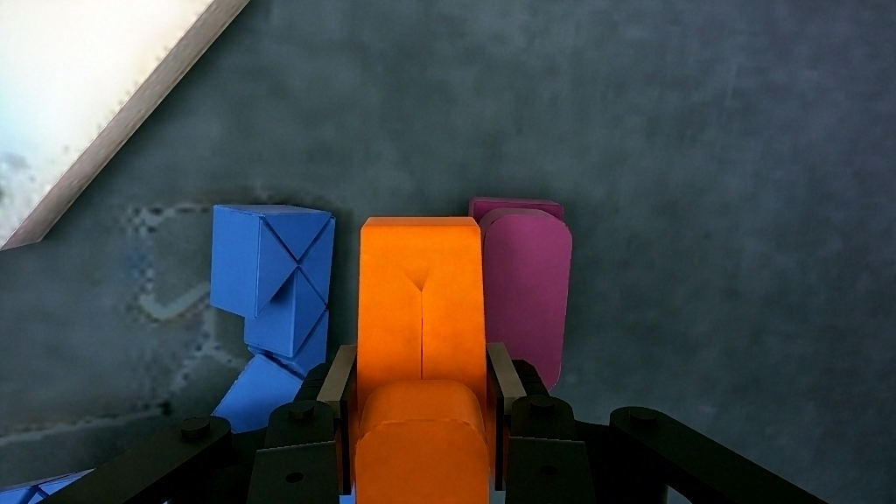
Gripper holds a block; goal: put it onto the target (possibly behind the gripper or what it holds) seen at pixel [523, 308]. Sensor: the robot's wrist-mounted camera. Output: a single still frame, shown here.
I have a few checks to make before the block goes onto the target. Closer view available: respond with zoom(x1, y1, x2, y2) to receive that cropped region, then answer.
zoom(160, 24, 640, 504)
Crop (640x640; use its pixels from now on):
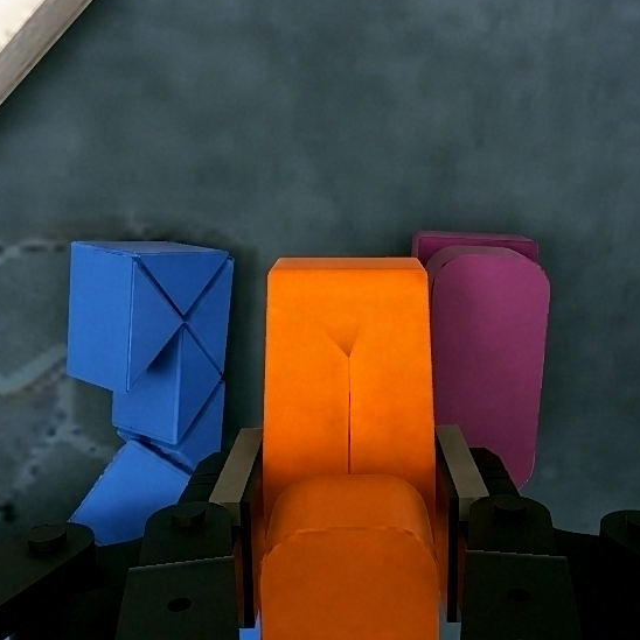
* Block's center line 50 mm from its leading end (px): (348, 495)
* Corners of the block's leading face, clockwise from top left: (276, 257), (419, 256), (417, 525), (284, 528)
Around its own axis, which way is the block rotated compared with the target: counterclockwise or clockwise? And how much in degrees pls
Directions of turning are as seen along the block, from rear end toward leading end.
Counterclockwise, 3 degrees
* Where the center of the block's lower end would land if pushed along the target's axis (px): (349, 385)
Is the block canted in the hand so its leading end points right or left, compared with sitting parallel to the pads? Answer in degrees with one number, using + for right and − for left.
0
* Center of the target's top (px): (484, 379)
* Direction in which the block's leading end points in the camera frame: [-0.04, -0.19, 0.98]
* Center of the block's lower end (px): (349, 397)
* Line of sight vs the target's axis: 20 degrees
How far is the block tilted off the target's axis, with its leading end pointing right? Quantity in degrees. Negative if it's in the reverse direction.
1
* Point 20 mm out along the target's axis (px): (501, 407)
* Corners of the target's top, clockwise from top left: (432, 252), (555, 257), (532, 498), (416, 496)
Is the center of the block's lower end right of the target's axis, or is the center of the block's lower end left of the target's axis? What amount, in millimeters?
Left, 31.0 mm
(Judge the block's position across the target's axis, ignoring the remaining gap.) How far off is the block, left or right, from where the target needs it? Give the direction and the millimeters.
31.0 mm left
